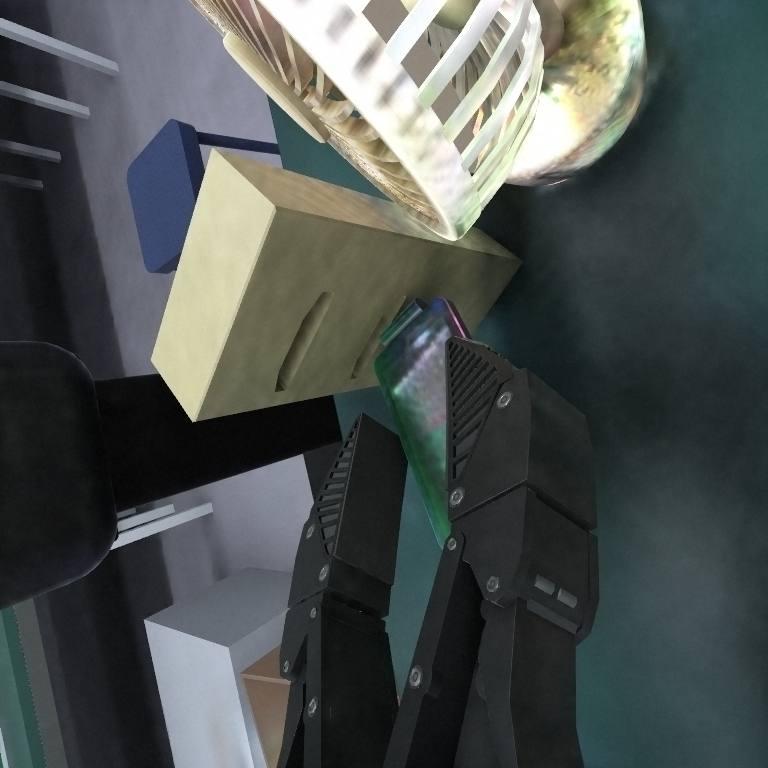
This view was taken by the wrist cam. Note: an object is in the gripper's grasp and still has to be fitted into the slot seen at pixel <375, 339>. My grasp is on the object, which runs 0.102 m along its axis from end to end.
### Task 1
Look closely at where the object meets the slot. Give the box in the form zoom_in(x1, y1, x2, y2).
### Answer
zoom_in(240, 150, 540, 450)
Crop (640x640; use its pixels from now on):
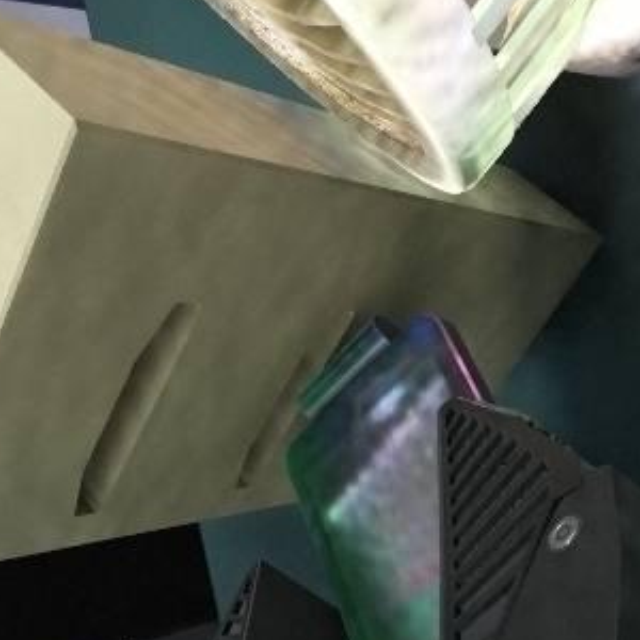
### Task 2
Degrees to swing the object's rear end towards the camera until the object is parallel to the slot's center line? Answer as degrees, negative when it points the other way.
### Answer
-12
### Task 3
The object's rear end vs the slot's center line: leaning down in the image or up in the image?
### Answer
down
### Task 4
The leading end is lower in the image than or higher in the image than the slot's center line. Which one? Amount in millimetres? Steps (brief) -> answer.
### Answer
Leading end at (343, 356), slot at (288, 404)
Gap along the axis ≈ 6.0 mm
Pushed straight in, it lands at (325, 340)
Its miss has a component of 72.3 px up in the image
Scale that way ≈ 4.47 px/mm
Offset = 72.3 / 4.47 = 16.2 mm
Final answer: higher, 16.2 mm
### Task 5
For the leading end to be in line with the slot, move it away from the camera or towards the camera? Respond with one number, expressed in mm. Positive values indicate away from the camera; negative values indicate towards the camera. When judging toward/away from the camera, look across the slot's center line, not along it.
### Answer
7.9
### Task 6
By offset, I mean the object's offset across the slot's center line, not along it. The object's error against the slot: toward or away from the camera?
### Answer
Toward
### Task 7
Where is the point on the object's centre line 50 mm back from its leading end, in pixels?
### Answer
(426, 546)
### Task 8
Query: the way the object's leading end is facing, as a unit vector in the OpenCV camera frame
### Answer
[-0.30, -0.80, 0.52]
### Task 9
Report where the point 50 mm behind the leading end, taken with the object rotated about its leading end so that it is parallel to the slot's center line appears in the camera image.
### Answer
(507, 508)
